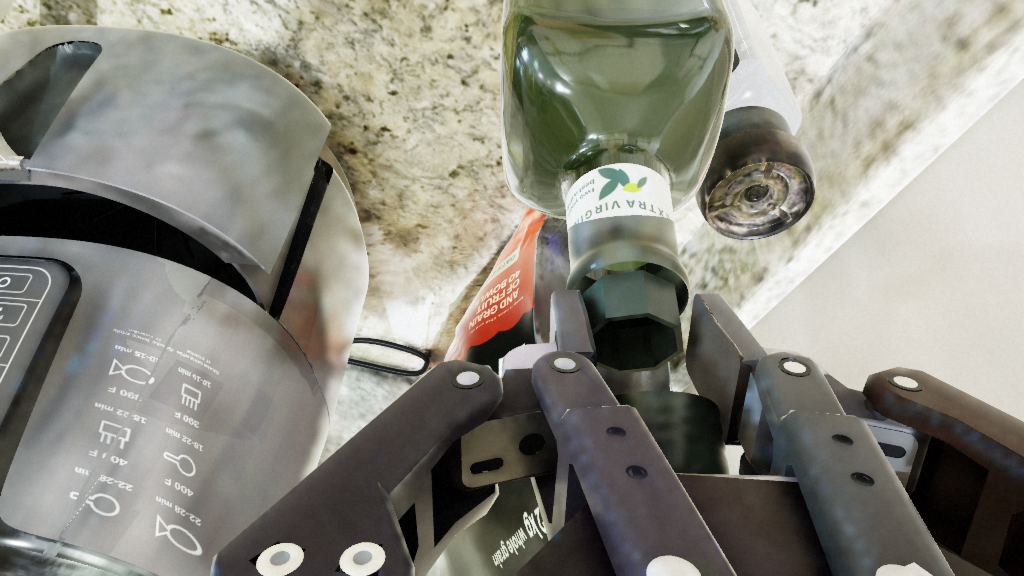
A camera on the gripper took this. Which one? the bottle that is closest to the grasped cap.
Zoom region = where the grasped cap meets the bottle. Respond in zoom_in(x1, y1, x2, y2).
zoom_in(540, 260, 760, 480)
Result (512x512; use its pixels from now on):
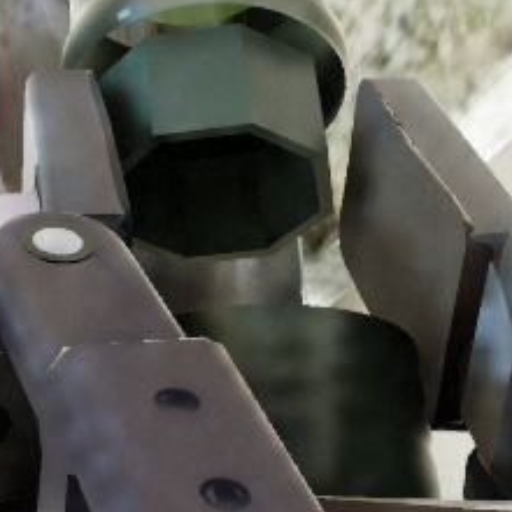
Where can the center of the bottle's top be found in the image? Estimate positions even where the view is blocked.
(216, 198)
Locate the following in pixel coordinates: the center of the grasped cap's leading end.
(252, 361)
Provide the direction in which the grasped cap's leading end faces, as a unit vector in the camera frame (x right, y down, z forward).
[0.01, -0.87, 0.50]
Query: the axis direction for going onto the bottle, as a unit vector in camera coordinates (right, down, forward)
[0.03, -0.76, 0.65]
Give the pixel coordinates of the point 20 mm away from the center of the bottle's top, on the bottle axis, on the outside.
(234, 365)
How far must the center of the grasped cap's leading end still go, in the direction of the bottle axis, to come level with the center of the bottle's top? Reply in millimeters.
19.6 mm
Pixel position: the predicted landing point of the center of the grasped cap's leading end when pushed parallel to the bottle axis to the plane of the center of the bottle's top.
(233, 197)
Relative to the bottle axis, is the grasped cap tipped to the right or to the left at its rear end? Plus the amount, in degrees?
Left, 1°
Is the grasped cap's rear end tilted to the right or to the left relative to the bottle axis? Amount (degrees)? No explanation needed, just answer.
Left, 1°
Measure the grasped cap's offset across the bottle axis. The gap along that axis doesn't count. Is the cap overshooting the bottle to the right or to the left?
right
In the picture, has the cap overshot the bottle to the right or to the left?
It has overshot to the right.
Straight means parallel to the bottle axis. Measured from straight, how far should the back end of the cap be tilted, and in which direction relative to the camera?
11°, toward the camera
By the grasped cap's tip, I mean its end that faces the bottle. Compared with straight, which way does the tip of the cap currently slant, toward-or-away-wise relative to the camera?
Toward the camera
